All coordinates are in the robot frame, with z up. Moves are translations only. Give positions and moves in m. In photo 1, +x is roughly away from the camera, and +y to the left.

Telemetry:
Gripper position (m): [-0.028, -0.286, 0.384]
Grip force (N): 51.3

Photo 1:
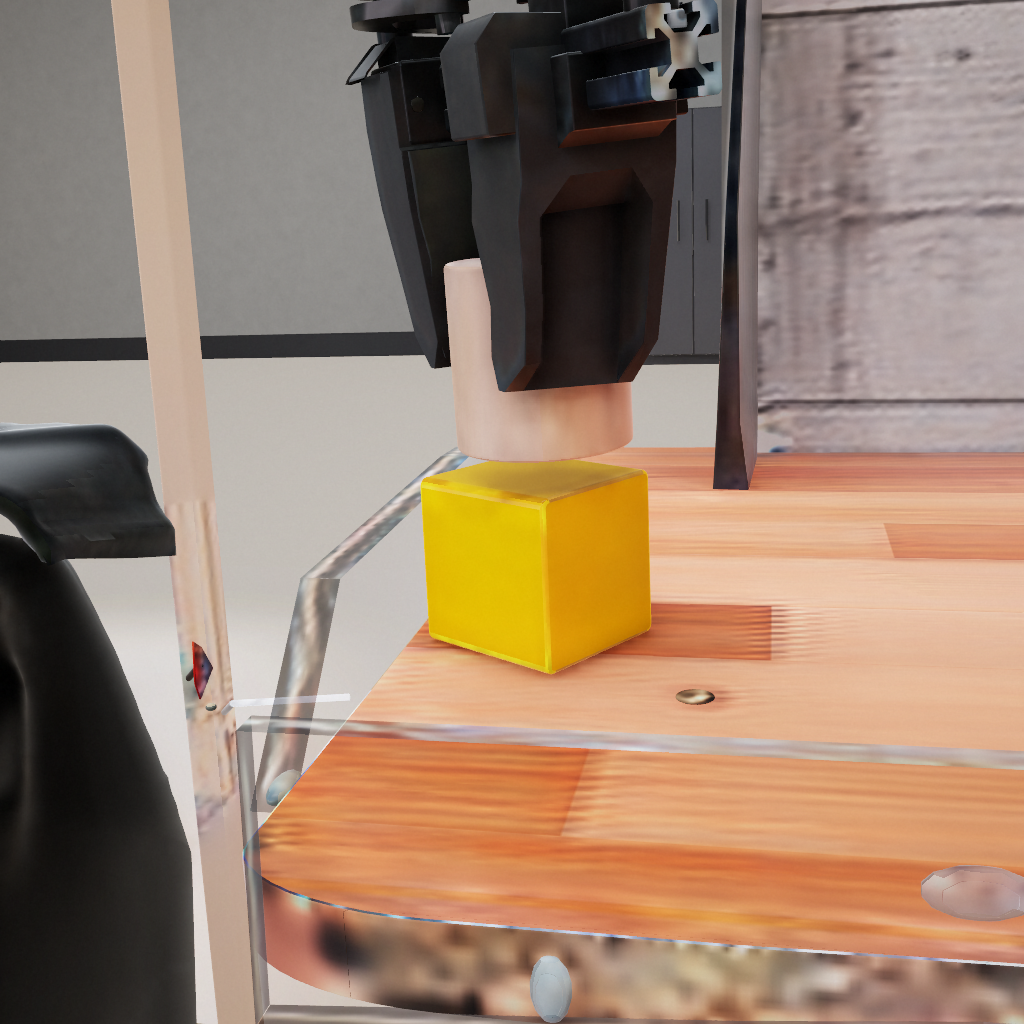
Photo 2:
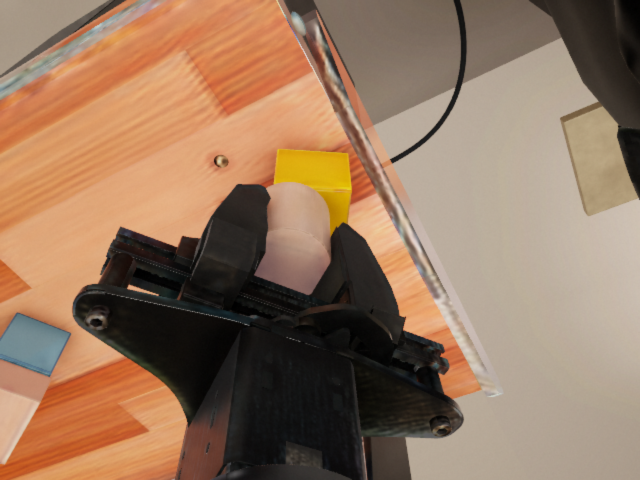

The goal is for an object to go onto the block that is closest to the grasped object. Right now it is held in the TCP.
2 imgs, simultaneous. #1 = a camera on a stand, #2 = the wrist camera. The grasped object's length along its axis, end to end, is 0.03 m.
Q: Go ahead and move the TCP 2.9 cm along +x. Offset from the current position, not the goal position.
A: [0.029, 0.000, 0.000]

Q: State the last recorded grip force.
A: 51.3 N
